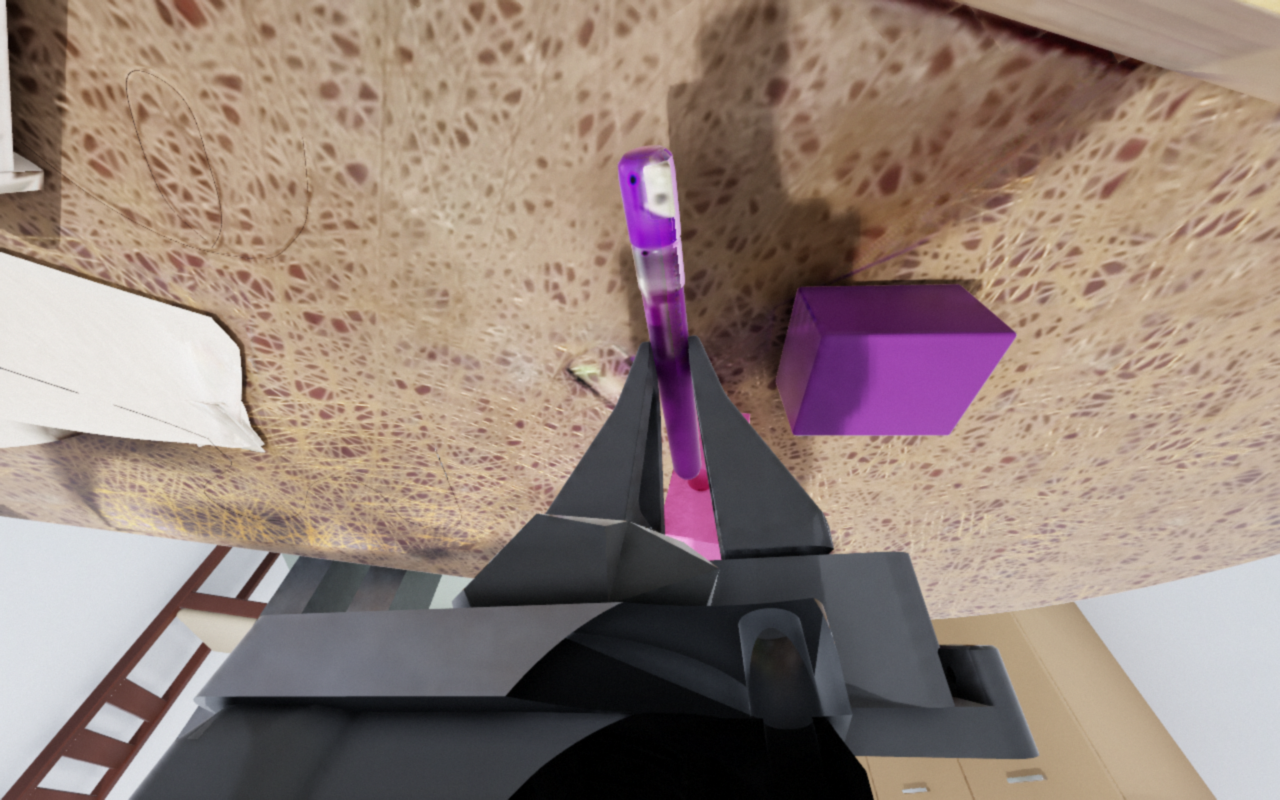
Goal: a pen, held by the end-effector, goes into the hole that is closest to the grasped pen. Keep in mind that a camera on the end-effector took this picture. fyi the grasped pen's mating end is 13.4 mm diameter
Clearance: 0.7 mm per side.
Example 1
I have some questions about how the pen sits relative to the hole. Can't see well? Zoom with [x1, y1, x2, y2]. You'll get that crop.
[530, 360, 780, 610]
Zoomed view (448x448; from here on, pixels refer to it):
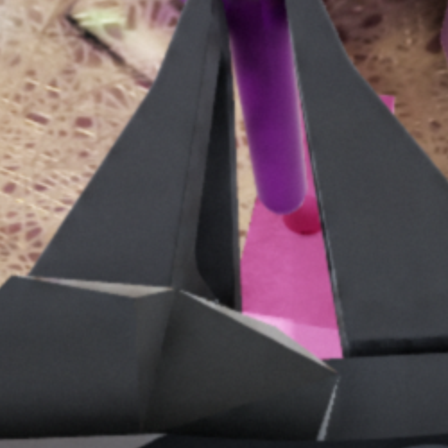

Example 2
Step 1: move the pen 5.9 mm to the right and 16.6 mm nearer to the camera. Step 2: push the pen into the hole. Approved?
No. That move goes the wrong way. Tilt the pen's back end 3° further from the camera, pivoting on its leading end. Shift the pen 5.9 mm to the right and 16.6 mm further from the camera. Then push it straight in.
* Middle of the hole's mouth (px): (306,214)
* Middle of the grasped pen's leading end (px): (282,196)
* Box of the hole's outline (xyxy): [282, 195, 330, 235]
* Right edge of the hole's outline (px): (330,212)
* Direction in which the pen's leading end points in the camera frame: [0.16, 0.70, 0.70]
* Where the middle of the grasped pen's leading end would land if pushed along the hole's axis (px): (291,263)
